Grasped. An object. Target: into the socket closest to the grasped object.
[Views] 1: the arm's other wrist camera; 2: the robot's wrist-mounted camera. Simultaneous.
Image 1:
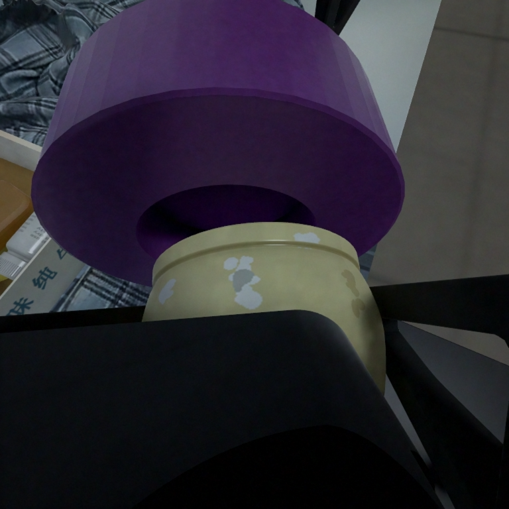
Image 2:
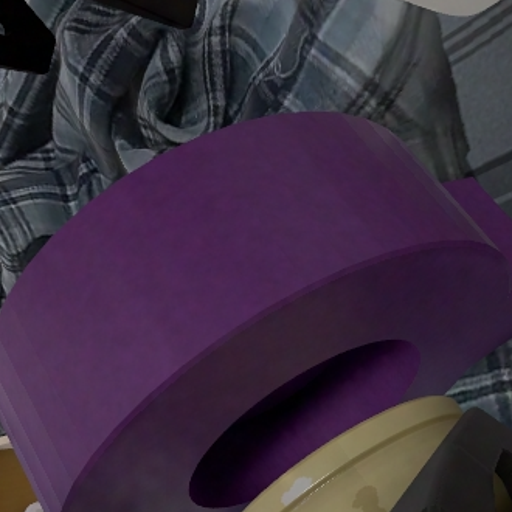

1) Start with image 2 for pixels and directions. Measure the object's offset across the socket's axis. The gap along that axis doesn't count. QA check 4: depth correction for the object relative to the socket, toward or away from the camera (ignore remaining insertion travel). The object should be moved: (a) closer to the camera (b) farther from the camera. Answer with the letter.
b

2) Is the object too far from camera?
No

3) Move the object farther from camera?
Yes

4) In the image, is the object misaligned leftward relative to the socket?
Yes

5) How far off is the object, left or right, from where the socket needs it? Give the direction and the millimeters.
1 mm left

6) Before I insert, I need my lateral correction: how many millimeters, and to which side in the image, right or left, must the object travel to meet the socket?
1 mm, right
